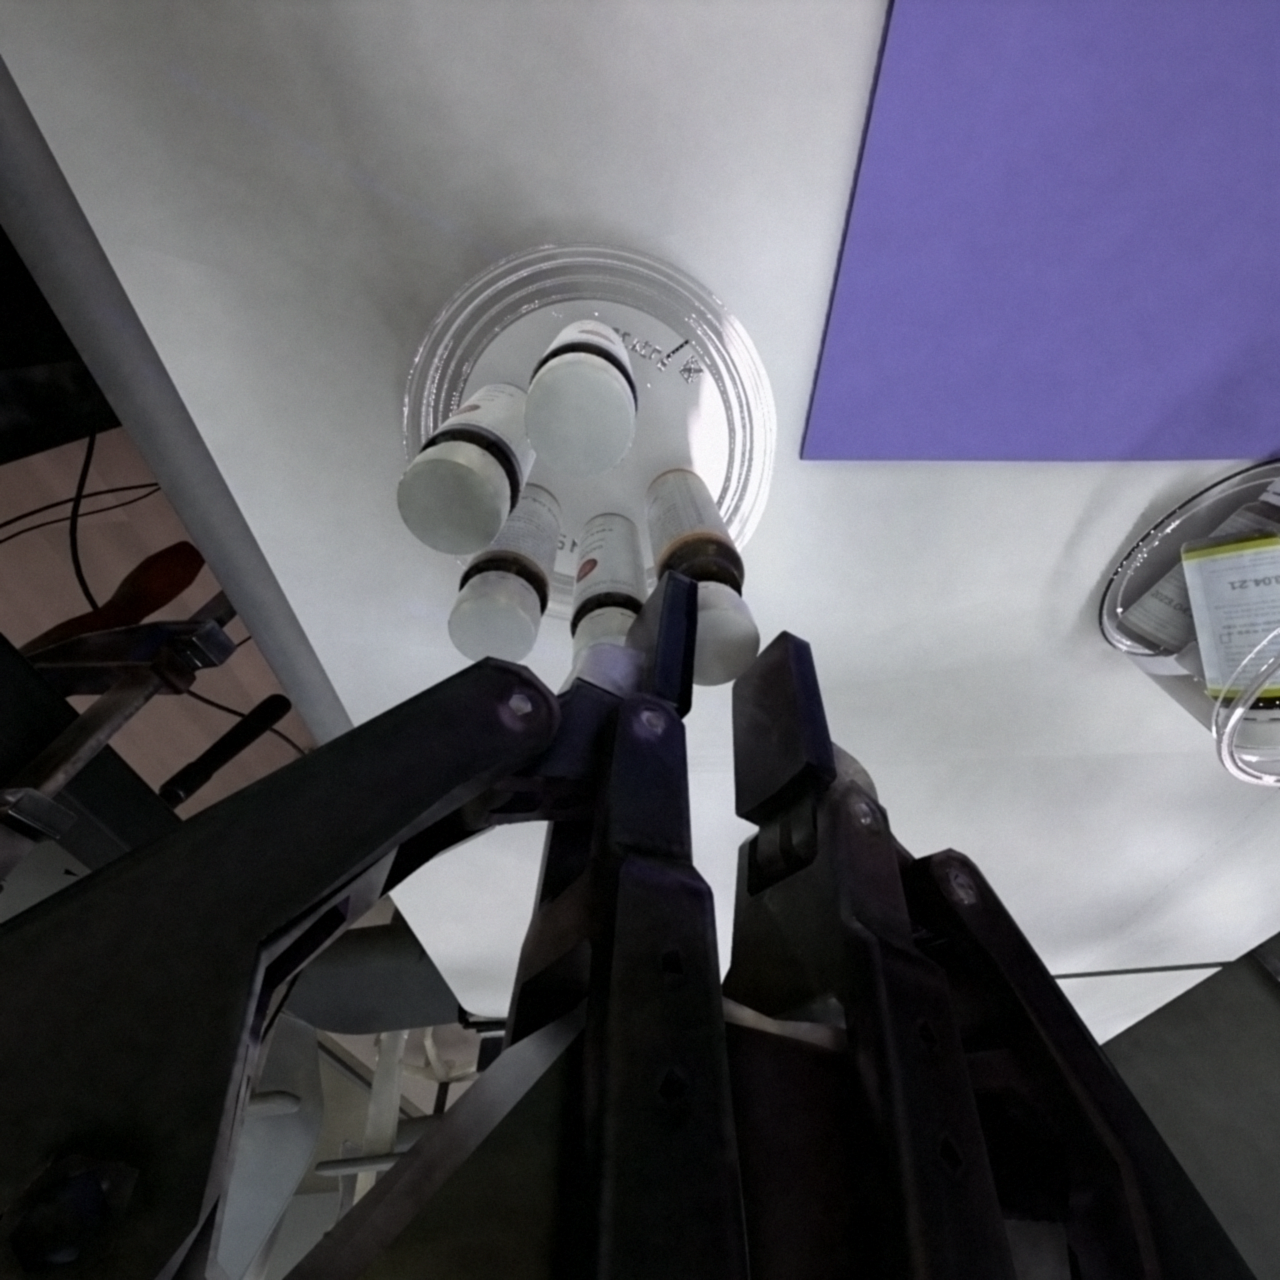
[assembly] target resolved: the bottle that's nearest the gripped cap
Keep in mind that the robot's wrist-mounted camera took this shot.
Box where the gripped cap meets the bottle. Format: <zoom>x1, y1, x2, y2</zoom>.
<zoom>630, 520, 770, 660</zoom>
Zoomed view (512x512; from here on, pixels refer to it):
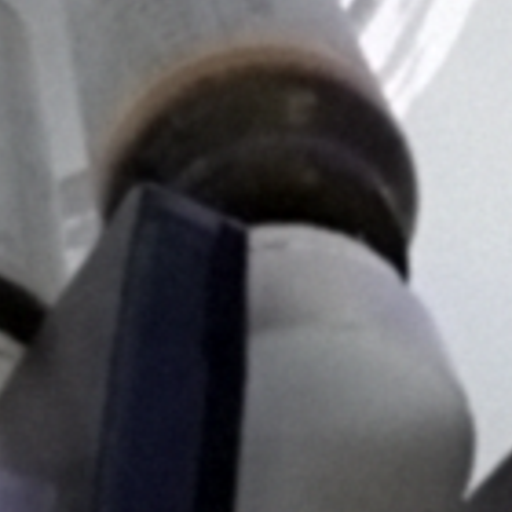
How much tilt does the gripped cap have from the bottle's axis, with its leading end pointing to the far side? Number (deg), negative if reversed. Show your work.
Leading end at (269, 363)
10 mm back along its center line: (296, 442)
If it were straight, that would be at (294, 452)
The difference has a component of 8.9 px to the near side
At about 12.56 px/mm, that's 8.9 / 12.56 = 0.7 mm
Its back end leans asin(0.7 / 10) = 4° that way, so its leading end points to the far side
Final answer: 4
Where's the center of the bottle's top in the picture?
(281, 286)
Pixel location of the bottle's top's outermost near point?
(250, 177)
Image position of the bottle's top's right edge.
(408, 247)
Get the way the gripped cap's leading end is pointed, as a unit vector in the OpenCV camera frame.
[-0.06, -0.53, 0.85]
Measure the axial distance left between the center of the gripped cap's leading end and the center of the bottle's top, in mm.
8.5 mm
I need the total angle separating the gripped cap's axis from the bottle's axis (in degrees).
4 degrees
